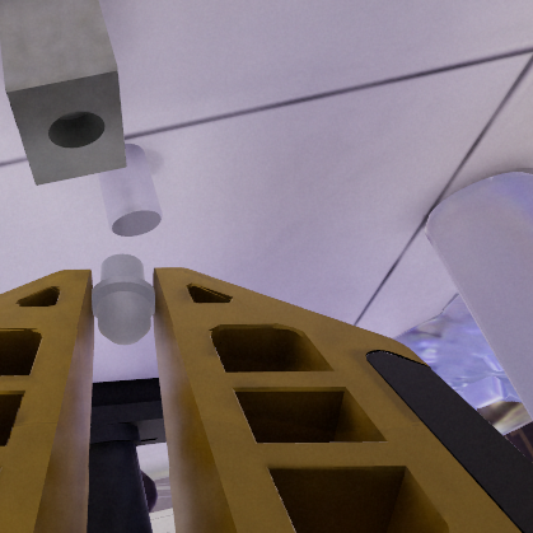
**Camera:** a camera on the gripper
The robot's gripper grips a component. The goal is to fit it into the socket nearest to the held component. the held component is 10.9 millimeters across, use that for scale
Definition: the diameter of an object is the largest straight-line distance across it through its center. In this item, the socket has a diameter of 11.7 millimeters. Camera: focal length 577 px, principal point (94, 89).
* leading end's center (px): (122, 268)
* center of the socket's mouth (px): (76, 130)
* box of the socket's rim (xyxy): [48, 111, 104, 148]
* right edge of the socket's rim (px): (104, 124)
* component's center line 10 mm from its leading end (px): (124, 319)
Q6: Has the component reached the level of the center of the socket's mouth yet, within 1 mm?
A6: no
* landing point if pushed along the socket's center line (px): (91, 128)
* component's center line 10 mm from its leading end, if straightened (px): (135, 327)
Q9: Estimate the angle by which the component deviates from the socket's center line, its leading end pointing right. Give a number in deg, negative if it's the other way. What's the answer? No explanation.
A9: +8
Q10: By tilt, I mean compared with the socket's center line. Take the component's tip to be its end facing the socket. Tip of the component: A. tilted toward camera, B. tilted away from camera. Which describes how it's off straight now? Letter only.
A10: B
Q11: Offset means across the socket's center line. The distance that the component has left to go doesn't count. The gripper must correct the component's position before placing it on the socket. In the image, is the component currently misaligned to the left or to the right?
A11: To the right
